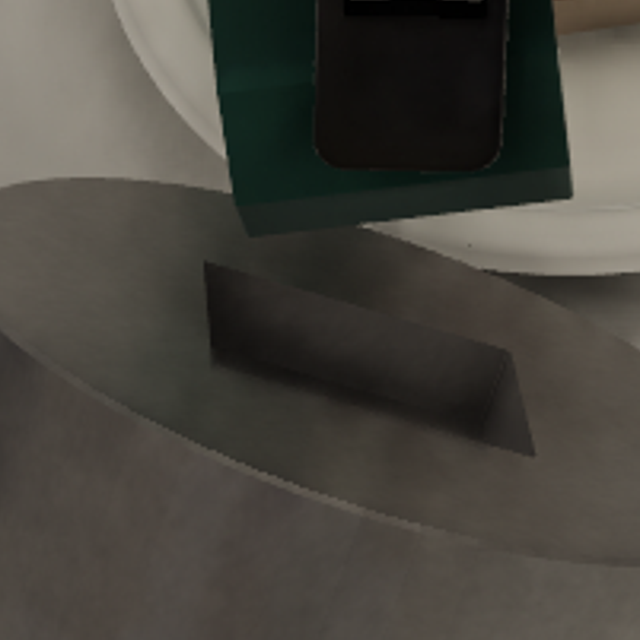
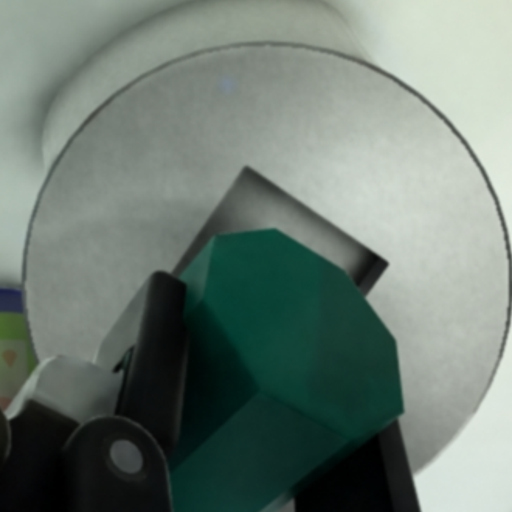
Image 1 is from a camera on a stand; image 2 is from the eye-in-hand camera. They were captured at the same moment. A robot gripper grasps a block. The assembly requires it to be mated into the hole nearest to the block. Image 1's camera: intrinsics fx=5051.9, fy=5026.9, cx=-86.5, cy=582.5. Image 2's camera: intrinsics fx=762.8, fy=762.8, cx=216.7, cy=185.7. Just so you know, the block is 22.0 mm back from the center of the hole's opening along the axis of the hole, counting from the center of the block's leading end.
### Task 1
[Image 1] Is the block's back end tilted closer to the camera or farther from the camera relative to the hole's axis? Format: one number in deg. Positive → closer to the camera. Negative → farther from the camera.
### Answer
17
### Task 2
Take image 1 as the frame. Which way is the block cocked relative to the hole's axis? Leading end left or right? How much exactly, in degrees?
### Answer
23° right
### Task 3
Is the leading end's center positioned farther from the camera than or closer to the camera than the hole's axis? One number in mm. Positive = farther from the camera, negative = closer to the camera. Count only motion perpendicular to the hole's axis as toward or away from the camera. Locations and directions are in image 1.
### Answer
2.9
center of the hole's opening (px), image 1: (365, 357)
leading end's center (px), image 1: (408, 186)
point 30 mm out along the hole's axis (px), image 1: (444, 139)
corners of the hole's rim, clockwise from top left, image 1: (203, 260), (510, 350), (537, 458), (211, 363)
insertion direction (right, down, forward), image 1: [-0.29, 0.88, 0.38]
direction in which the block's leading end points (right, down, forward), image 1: [0.17, 0.82, 0.55]
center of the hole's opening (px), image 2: (264, 290)
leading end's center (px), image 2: (248, 312)
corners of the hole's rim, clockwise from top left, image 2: (245, 164), (390, 262), (282, 412), (140, 316)
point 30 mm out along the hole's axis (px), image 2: (267, 326)
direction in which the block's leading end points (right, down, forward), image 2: [0.11, -0.55, 0.83]
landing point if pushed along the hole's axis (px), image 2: (248, 288)
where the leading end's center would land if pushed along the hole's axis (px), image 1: (351, 344)
